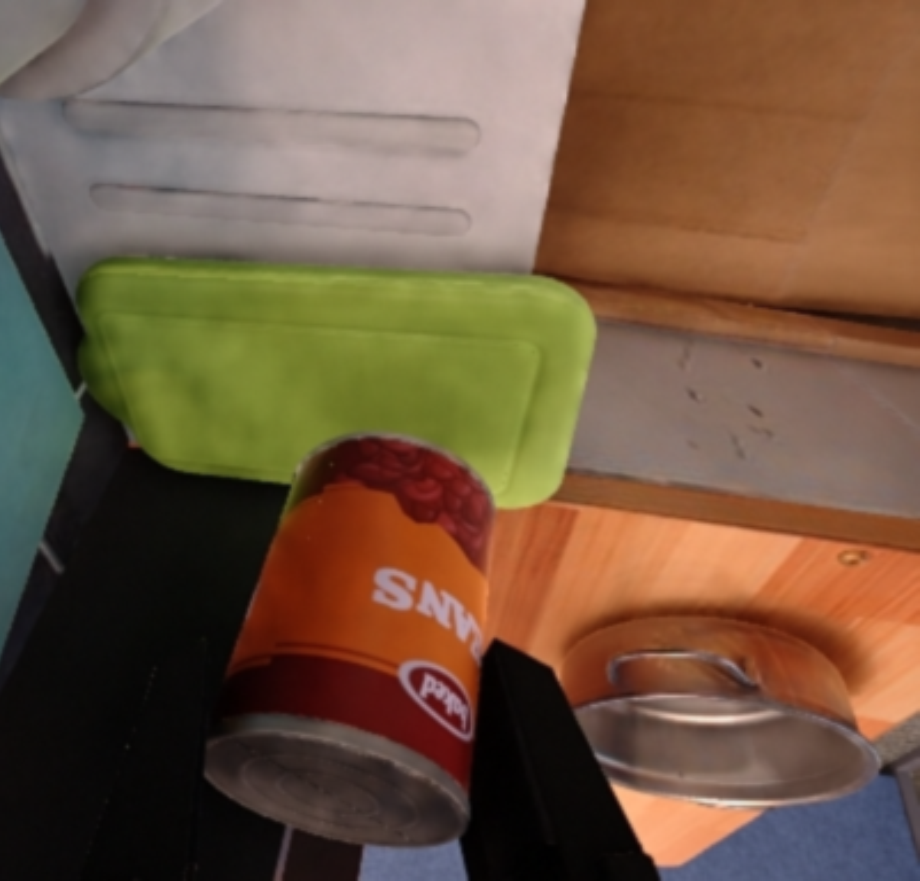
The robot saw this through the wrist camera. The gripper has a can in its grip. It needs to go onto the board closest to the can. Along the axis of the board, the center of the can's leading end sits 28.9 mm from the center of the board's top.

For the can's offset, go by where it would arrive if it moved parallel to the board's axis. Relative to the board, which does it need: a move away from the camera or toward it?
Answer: away

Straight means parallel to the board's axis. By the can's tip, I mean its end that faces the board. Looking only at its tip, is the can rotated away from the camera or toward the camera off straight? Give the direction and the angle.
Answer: Away from the camera, 4°

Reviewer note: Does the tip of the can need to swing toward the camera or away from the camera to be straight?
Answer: The tip needs to swing 4° toward the camera.

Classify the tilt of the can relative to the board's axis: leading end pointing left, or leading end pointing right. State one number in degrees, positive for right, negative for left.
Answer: 1
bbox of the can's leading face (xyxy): [293, 429, 496, 564]
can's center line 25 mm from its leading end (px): [370, 601]
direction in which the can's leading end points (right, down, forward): [0.22, -0.70, 0.68]
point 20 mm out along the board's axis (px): [289, 468]
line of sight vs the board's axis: 49°
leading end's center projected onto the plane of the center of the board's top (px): [410, 407]
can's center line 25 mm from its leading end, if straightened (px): [371, 606]
